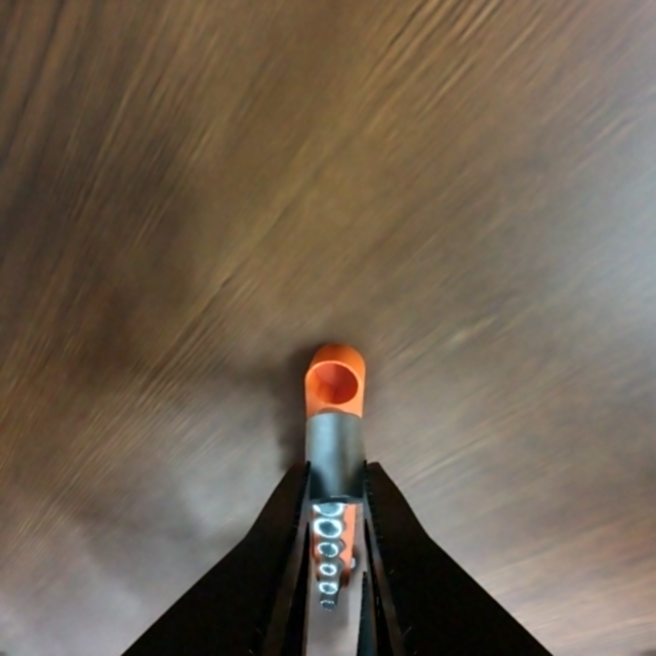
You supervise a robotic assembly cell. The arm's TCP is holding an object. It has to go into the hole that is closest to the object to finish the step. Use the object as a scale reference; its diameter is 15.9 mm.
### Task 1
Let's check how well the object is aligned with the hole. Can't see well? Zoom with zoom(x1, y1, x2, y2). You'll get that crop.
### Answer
zoom(250, 340, 450, 540)
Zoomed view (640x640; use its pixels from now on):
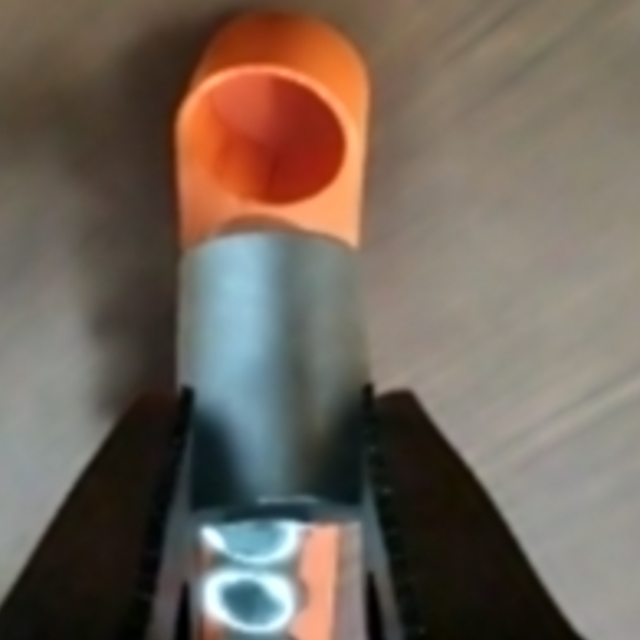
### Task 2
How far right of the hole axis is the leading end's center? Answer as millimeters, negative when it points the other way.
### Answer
3
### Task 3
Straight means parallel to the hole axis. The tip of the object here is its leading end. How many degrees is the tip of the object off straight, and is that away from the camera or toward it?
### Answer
29°, toward the camera
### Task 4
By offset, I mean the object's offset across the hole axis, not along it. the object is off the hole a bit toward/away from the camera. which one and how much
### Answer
toward, 1 mm
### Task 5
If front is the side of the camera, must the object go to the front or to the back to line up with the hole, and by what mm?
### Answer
To the back, 1 mm.
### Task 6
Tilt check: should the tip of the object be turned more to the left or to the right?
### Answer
right
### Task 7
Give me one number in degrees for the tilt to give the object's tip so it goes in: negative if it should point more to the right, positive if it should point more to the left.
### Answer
-16°
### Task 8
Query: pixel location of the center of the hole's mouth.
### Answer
(266, 140)
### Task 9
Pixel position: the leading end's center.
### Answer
(271, 258)
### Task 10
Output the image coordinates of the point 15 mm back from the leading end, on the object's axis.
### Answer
(277, 441)
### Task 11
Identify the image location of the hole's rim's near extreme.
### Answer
(282, 75)
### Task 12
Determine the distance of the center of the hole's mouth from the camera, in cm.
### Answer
12.1 cm
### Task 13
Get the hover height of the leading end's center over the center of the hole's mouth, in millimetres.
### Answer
18
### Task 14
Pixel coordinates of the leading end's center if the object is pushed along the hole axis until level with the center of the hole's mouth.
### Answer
(300, 139)
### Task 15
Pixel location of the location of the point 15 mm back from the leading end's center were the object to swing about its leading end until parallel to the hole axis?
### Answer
(239, 390)
